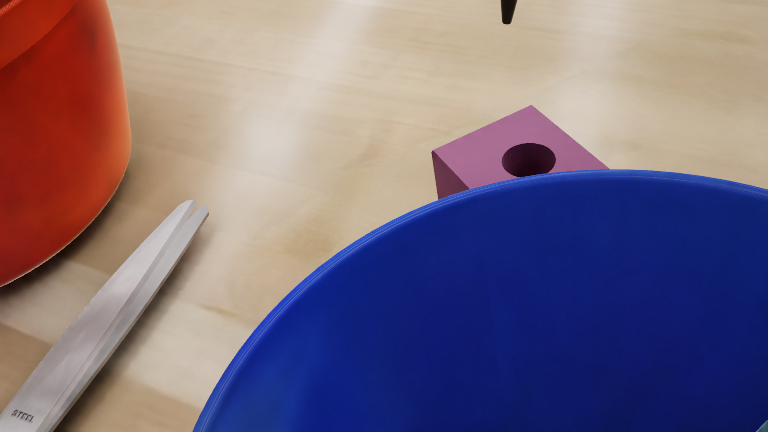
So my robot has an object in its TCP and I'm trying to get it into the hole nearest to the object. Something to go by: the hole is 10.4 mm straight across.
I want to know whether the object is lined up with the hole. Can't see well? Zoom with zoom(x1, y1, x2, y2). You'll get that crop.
zoom(350, 0, 630, 280)
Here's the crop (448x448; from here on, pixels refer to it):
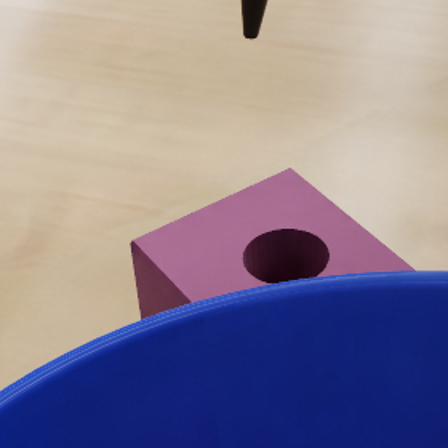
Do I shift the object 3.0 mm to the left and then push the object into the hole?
No. That move goes the wrong way. Tilt the object's top 6.9 deg to the left and 3.3 deg away from the viewer, pivoting on its leading end. Shift the object 3.0 mm to the right. Then push it straight in.
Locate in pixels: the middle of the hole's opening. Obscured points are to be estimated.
x=285, y=256
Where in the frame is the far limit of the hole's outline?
x=284, y=228
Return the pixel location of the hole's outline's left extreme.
x=242, y=258
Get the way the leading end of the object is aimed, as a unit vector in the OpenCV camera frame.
[0.04, 0.66, 0.75]
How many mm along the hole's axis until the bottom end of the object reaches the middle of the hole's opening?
31.0 mm
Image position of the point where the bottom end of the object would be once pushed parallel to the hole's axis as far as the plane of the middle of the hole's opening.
x=261, y=256
